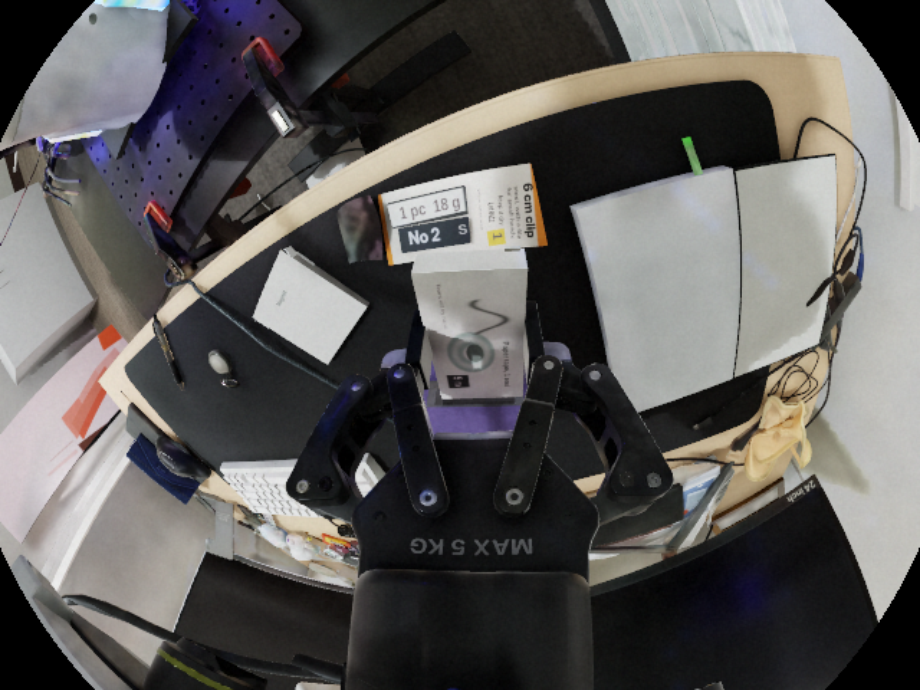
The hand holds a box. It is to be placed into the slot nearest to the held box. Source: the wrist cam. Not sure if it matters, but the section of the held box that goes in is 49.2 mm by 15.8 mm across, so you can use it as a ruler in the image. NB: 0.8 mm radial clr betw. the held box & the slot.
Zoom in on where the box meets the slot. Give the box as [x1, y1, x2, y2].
[420, 210, 640, 430]
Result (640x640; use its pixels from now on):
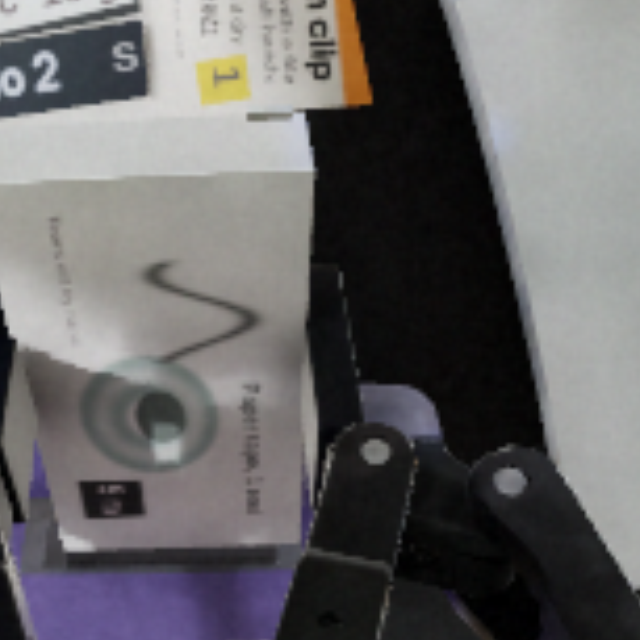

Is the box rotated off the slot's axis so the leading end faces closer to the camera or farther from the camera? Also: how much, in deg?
1° closer

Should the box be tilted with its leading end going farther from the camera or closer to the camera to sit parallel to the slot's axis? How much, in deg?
1° farther

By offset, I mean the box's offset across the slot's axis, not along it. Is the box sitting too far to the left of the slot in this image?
No

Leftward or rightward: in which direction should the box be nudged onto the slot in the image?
Leftward

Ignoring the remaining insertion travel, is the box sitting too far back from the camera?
No.

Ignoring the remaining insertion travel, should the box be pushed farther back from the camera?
Yes.
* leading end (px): (181, 518)
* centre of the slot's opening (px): (160, 532)
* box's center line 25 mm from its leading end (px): (175, 442)
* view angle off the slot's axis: 34°
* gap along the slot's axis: 7 mm
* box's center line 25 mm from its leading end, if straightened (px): (173, 444)
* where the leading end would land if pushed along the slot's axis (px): (183, 536)
